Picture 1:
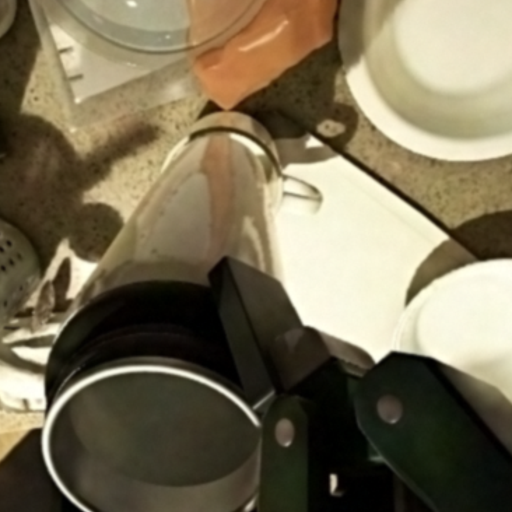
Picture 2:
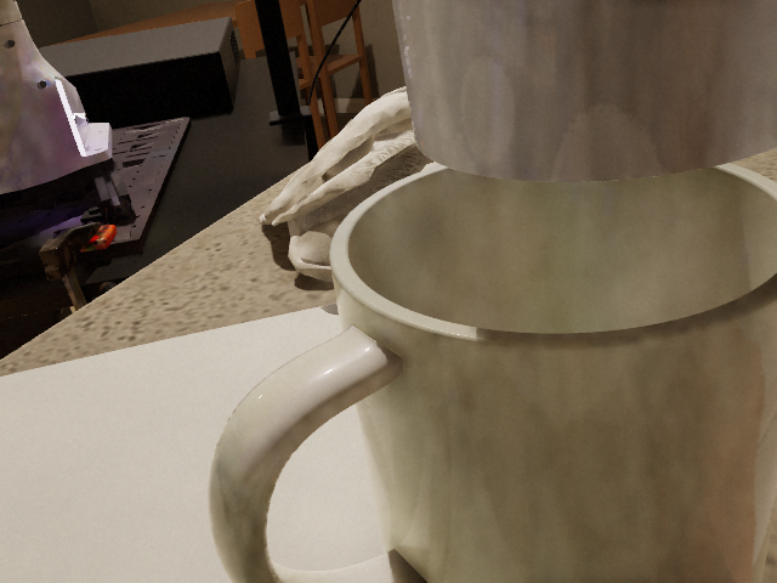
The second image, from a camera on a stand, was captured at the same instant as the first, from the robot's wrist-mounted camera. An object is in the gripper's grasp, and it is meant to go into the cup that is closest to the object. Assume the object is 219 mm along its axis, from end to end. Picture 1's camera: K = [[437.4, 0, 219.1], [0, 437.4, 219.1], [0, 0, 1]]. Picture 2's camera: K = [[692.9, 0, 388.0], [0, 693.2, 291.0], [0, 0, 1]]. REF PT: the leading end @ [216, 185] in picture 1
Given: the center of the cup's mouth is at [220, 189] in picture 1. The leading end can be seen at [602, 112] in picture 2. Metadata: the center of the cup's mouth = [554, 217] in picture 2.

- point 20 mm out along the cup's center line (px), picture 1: [218, 197]
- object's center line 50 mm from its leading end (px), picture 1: [210, 209]
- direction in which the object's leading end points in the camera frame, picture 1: [0.05, -0.36, 0.93]
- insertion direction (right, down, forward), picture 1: [0.07, -0.34, 0.94]
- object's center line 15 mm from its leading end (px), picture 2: [601, 25]
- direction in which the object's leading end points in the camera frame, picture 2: [0.16, 0.87, 0.47]
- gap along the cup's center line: 22 mm
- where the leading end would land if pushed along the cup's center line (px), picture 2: [600, 221]
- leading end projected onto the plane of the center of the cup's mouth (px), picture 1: [218, 177]
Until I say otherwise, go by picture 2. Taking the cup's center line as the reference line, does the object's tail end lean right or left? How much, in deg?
left, 1°
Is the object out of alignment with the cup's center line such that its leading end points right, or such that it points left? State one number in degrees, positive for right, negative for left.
1
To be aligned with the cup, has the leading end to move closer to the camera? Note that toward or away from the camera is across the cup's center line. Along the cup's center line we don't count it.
no
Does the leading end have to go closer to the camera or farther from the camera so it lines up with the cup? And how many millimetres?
farther, 2 mm
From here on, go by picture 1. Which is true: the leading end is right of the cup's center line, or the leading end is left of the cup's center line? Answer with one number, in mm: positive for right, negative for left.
-4
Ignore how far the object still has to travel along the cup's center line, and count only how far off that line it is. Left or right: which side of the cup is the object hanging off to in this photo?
left
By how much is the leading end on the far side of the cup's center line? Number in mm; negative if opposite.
-8
